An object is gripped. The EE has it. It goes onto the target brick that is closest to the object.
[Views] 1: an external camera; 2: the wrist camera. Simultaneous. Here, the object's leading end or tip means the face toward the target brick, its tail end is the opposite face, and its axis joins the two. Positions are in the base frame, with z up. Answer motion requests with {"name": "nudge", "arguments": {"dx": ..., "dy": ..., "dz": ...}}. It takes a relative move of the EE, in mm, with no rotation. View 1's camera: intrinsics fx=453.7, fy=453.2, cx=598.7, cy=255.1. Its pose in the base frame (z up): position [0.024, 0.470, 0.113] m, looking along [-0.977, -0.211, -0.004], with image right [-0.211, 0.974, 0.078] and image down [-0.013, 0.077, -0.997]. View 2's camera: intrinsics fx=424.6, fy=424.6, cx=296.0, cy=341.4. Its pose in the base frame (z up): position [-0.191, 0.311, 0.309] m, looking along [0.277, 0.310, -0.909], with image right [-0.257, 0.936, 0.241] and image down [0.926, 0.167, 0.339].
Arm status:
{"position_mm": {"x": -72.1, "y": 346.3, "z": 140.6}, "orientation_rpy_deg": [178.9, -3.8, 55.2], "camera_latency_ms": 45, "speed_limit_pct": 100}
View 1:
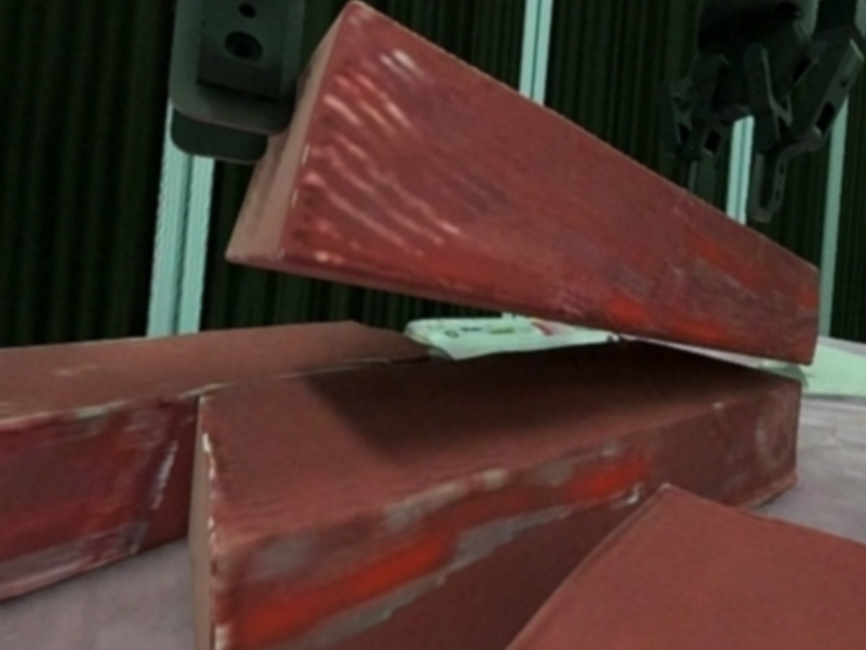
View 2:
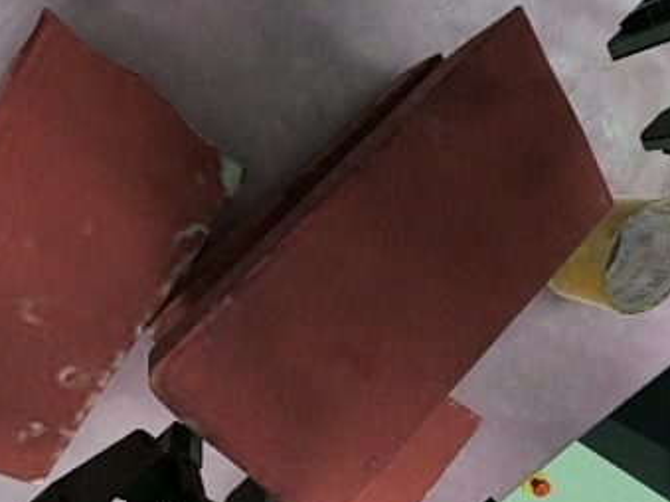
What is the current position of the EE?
{"x": -72.1, "y": 346.3, "z": 140.6}

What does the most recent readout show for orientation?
[178.9, -3.8, 55.2]

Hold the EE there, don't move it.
{"name": "nudge", "arguments": {"dx": 0.0, "dy": 0.0, "dz": 0.0}}
